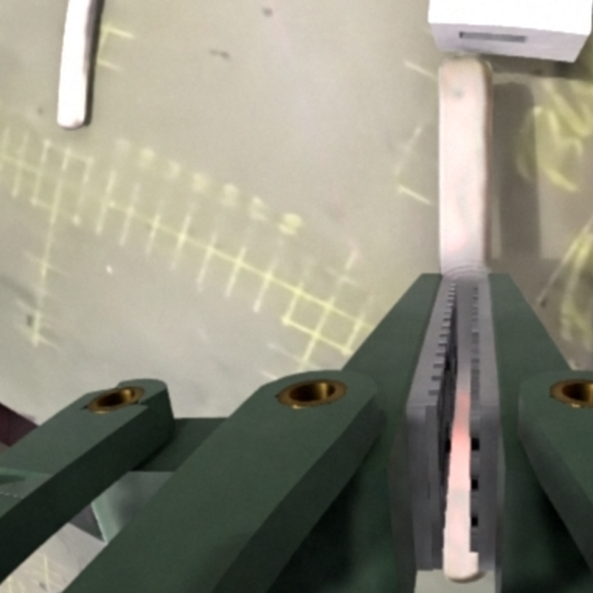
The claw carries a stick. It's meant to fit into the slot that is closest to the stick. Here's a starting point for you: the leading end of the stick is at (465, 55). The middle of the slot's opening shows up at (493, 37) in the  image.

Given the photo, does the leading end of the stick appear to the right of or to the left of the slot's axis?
left

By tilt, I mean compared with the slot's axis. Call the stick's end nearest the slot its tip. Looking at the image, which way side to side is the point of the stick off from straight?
Left

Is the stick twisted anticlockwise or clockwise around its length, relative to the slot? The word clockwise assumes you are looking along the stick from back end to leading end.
clockwise

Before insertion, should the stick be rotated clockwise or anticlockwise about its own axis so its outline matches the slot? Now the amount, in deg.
9.8° anticlockwise

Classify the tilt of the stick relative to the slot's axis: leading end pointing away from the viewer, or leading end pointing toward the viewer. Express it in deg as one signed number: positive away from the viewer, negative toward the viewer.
0.0

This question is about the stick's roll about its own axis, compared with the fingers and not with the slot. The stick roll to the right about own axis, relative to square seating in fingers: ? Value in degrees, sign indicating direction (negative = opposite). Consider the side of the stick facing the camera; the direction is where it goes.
8.6

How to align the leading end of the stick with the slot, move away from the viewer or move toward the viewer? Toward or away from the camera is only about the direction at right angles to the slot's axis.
toward

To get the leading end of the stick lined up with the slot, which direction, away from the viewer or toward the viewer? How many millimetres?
7.9 mm toward
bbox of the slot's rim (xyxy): [458, 31, 529, 43]
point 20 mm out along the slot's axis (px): (486, 130)
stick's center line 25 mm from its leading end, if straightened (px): (457, 167)
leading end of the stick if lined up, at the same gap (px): (492, 46)
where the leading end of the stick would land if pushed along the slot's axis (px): (466, 46)
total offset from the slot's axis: 9.4 mm
